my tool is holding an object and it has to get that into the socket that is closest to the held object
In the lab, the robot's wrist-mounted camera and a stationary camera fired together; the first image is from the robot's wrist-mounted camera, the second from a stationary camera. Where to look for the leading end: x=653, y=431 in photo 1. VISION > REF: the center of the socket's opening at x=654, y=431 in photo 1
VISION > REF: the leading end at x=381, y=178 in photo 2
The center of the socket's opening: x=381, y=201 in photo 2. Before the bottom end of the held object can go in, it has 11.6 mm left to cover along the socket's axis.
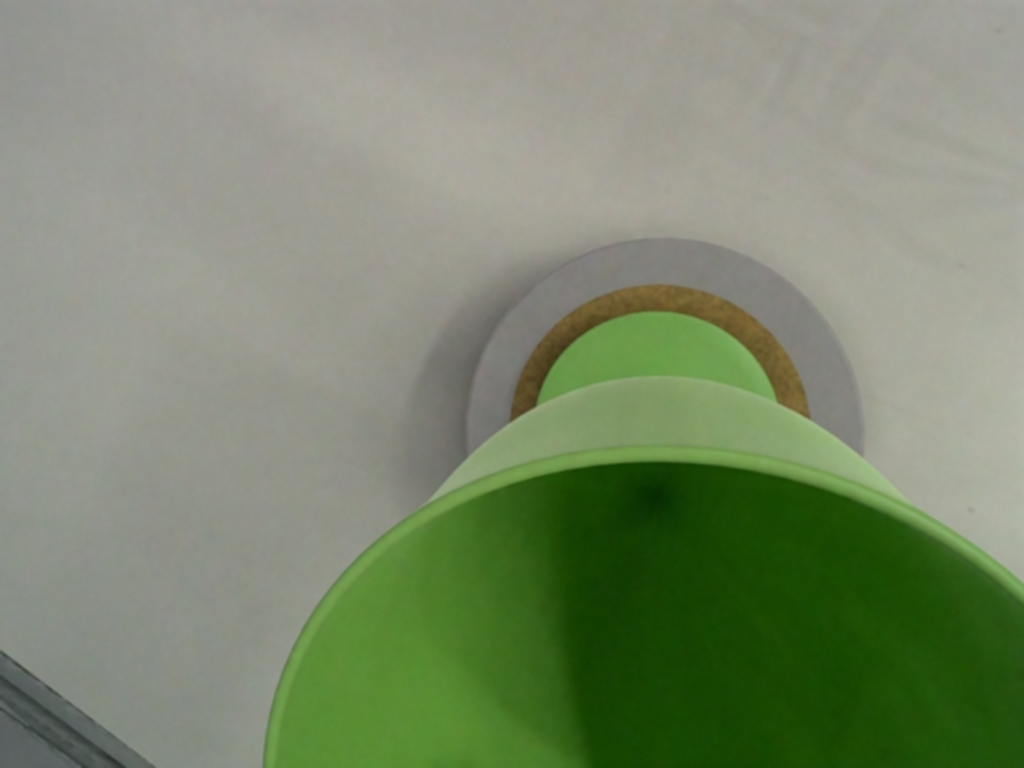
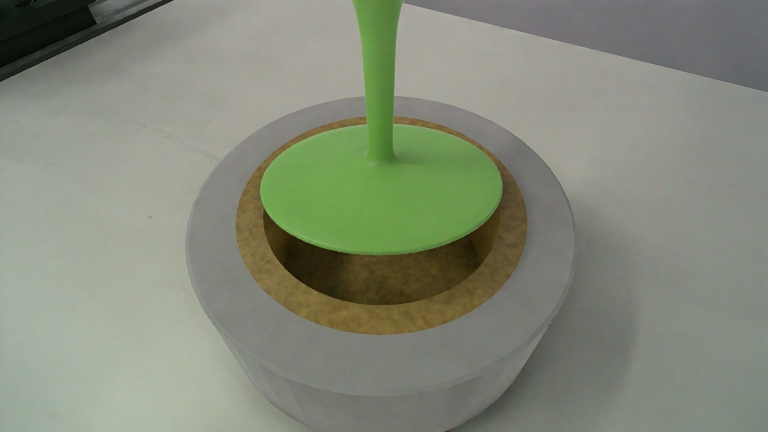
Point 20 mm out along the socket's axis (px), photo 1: x=653, y=434
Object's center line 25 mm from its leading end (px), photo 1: x=654, y=453
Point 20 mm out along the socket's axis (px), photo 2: x=381, y=157
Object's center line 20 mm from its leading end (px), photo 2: x=380, y=120
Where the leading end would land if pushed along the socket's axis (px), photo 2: x=381, y=202
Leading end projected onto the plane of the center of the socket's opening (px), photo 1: x=654, y=430
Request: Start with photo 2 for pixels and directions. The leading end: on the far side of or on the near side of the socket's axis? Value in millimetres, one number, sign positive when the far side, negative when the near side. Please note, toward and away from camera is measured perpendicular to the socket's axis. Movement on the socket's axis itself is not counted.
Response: -0.5
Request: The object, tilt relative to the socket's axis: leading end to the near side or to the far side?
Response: Near side
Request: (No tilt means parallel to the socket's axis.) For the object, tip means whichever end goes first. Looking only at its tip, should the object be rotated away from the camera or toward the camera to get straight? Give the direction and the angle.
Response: Away from the camera, 12.3°
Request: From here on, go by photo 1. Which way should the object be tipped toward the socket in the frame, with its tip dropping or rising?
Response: dropping
